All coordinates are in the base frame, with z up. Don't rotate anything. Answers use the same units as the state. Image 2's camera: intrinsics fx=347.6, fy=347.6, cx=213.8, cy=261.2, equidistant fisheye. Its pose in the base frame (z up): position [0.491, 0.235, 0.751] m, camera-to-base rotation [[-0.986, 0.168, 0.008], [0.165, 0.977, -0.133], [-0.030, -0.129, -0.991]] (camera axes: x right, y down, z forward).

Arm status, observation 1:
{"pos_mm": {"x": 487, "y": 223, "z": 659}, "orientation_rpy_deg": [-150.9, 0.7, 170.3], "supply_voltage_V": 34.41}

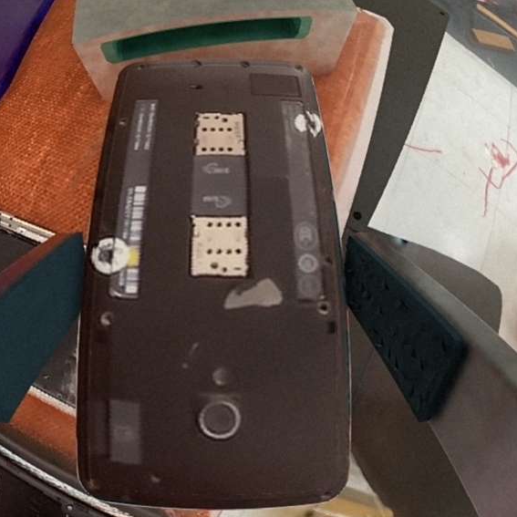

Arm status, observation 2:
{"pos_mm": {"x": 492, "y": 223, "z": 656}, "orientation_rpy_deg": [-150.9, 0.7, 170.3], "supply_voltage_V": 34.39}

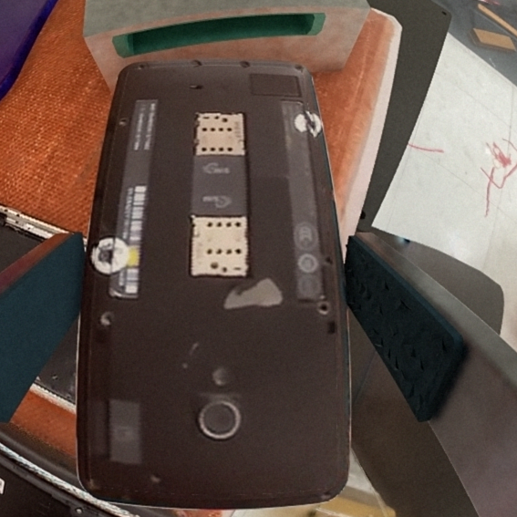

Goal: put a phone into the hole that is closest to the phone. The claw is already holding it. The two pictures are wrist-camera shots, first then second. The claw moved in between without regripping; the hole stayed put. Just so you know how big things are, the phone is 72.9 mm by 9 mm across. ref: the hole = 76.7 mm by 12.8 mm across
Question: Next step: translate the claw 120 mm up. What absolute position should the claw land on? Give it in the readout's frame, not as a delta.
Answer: {"x": 492, "y": 223, "z": 776}

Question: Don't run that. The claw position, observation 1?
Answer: {"x": 487, "y": 223, "z": 659}
